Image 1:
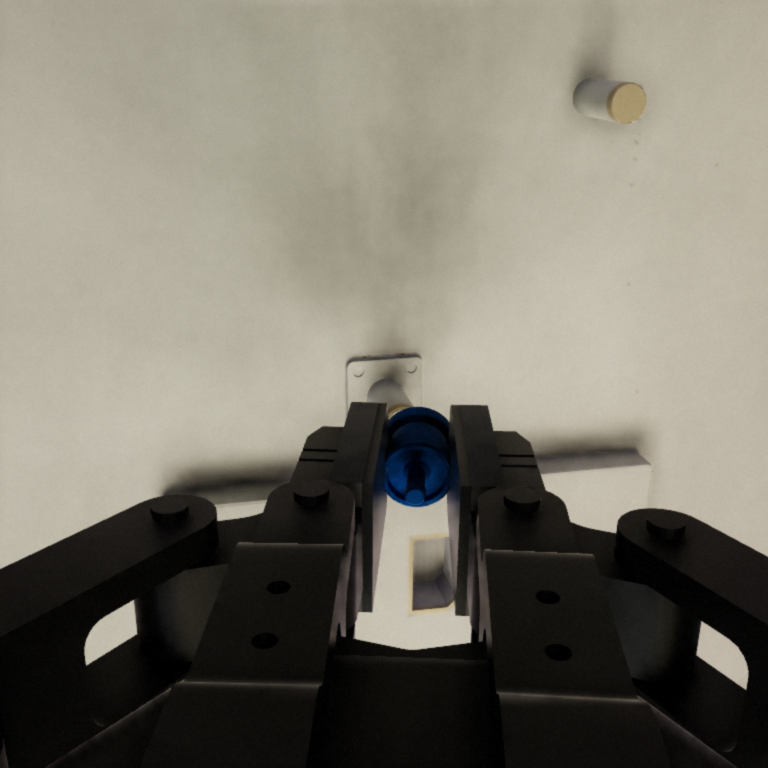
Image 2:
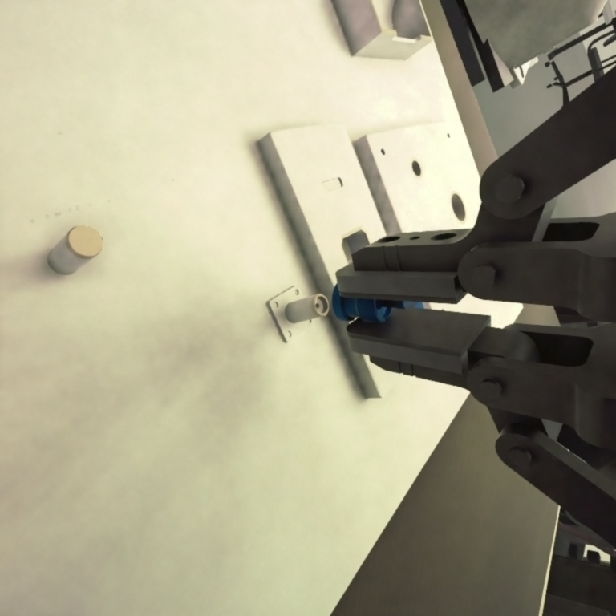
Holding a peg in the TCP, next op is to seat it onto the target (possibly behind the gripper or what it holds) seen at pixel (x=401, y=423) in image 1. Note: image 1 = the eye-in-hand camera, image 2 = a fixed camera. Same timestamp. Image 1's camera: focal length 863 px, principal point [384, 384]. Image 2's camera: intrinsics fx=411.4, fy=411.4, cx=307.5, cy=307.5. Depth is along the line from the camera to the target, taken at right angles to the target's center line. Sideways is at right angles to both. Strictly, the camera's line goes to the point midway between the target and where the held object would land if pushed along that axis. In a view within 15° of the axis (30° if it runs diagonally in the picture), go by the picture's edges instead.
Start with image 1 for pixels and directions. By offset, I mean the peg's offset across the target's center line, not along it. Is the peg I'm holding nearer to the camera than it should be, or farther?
It's nearer than it should be.
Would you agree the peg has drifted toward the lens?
Yes
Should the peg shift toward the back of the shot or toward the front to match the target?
Toward the back
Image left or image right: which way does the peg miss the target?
Image right
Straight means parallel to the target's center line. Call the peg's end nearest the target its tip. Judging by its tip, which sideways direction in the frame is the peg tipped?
Right
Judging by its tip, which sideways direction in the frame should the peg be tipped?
Left
